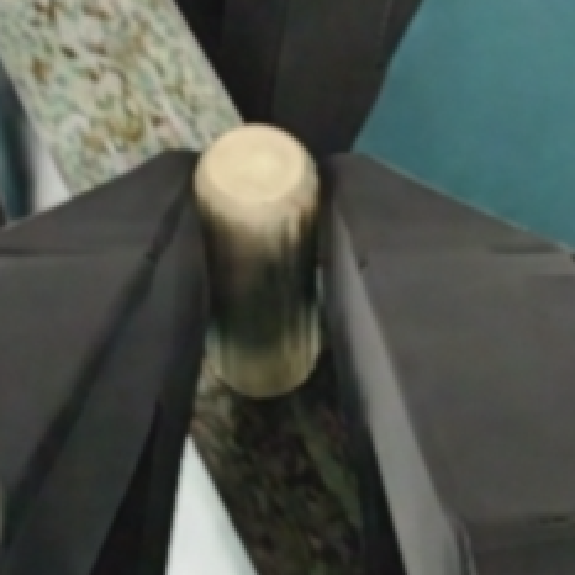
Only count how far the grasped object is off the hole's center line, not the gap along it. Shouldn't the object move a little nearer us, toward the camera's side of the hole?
No
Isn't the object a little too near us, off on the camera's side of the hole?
Yes
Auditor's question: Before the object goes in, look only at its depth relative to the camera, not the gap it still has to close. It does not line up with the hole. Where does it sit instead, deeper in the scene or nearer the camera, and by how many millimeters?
Nearer the camera, 3.1 mm
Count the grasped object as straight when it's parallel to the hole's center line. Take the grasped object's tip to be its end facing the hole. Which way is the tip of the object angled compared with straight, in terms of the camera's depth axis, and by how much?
Away from the camera, 5.8°
